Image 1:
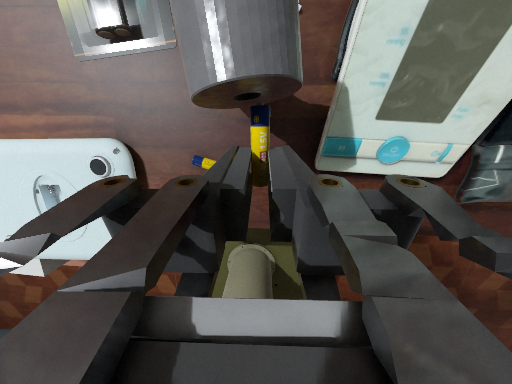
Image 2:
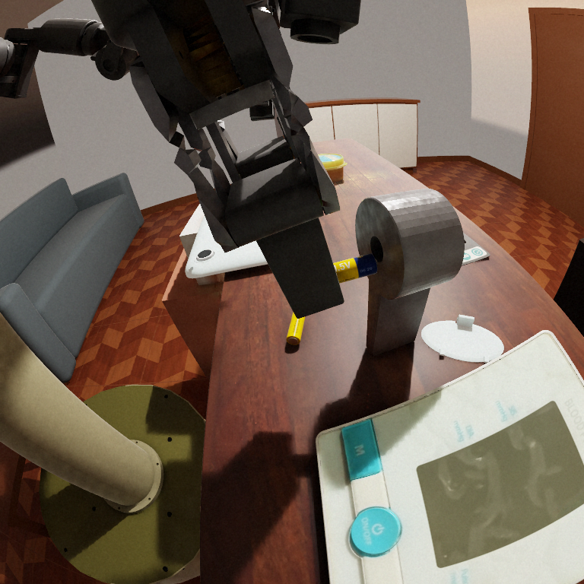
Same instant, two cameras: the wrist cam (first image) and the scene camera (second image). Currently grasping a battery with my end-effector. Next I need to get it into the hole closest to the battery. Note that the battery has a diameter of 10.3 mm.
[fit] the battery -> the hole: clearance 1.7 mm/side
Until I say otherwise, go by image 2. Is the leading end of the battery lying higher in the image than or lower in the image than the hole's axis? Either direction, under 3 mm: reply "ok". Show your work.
Leading end at (376, 262), hole at (376, 249)
Gap along the axis ≈ 2.9 mm
Pushed straight in, it lands at (381, 261)
Its miss has a component of 12.8 px toward the bottom of the picture
Scale that way ≈ 2.0 px/mm
Offset = 12.8 / 2.0 = 6.4 mm
Answer: Lower
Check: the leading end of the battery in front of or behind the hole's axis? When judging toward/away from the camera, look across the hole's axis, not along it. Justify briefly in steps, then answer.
Image 2: leading end at (376, 262), hole at (376, 249)
Image 1: leading end at (260, 102), hole at (247, 96)
Let g be the gap along the axis, d the offset away from image 2's camera, and s the offset downward in image 2
s ≈ 6.4 mm
In image 2 it looks 1.5 mm out along the axis: 0.91 g + 0.42 d - 0.01 s = 1.5
In image 1 it looks 6.1 mm across the axis (right is positive): -0.76 d + 0.65 s = 6.1
Solving: g = 2.9 mm, d = -2.6 mm
Answer: In front
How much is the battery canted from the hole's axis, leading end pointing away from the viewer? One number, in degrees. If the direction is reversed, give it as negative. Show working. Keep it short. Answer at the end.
Leading end at (376, 262)
20 mm back along its center line: (338, 272)
If it were straight, that would be at (339, 272)
The difference has a component of 2.0 px away from the viewer
At about 0.58 px/mm, that's 2.0 / 0.58 = 3.4 mm
Its rear end leans asin(3.4 / 20) = 10° that way, so its leading end points toward the viewer
Answer: -10
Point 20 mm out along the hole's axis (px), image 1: (253, 139)
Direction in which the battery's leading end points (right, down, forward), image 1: [-0.01, -0.93, -0.38]
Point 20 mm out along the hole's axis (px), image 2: (340, 258)
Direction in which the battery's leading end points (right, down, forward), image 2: [0.96, -0.26, -0.07]
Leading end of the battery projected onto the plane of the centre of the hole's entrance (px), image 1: (259, 96)
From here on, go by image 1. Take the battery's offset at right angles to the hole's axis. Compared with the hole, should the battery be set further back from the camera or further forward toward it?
Further forward
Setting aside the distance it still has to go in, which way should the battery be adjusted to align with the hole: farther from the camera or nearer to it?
Nearer
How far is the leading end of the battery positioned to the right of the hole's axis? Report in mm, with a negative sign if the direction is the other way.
6.0
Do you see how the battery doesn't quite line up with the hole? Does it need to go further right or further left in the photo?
It needs to go further left.
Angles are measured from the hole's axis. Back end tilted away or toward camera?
away
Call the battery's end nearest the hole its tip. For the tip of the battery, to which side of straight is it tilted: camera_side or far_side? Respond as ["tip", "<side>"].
["tip", "camera_side"]
